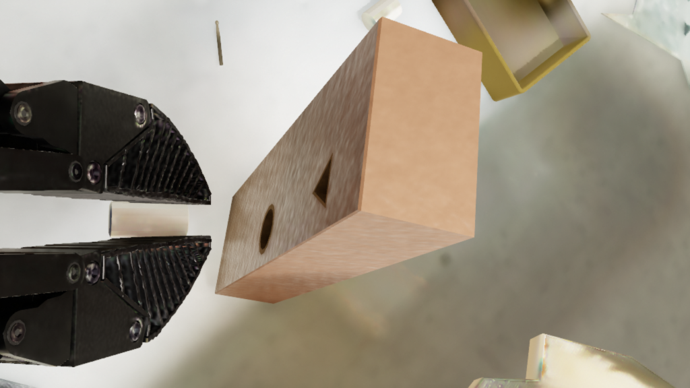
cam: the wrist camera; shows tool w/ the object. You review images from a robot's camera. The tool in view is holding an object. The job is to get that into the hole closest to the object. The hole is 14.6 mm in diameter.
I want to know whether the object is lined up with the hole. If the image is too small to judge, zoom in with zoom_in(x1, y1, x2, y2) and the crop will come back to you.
zoom_in(70, 150, 290, 370)
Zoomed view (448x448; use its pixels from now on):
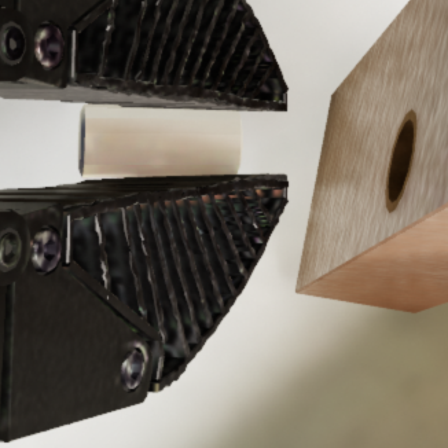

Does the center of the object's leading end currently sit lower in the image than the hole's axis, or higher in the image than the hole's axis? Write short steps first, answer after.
Leading end at (238, 142), hole at (400, 160)
Gap along the axis ≈ 26.3 mm
Pushed straight in, it lands at (386, 172)
Its miss has a component of 14.5 px down in the image
Scale that way ≈ 5.75 px/mm
Offset = 14.5 / 5.75 = 2.5 mm
So: lower

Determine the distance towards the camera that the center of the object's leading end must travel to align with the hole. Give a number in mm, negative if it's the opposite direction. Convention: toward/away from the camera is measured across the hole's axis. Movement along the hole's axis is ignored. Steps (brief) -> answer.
Leading end at (238, 142), hole at (400, 160)
Gap along the axis ≈ 26.3 mm
Pushed straight in, it lands at (386, 172)
Its miss has a component of 11.6 px farther from the camera
Scale that way ≈ 1.22 px/mm
Offset = 11.6 / 1.22 = 9.5 mm
So: 9.5

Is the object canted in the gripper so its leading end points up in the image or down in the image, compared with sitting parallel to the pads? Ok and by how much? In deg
0°

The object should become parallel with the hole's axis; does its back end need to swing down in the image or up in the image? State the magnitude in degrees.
up, 11°

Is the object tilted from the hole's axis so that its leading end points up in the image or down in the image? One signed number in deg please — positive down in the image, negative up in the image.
-11

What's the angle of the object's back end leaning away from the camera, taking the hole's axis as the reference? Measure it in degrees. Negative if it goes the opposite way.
-5

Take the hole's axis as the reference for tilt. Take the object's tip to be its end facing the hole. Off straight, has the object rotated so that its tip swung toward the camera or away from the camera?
Away from the camera
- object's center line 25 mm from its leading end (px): (80, 141)
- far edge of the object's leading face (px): (232, 141)
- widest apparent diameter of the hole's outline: 85 px
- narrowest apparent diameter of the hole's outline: 18 px
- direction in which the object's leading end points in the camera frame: [0.91, 0.03, 0.42]
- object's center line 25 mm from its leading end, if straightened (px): (84, 110)
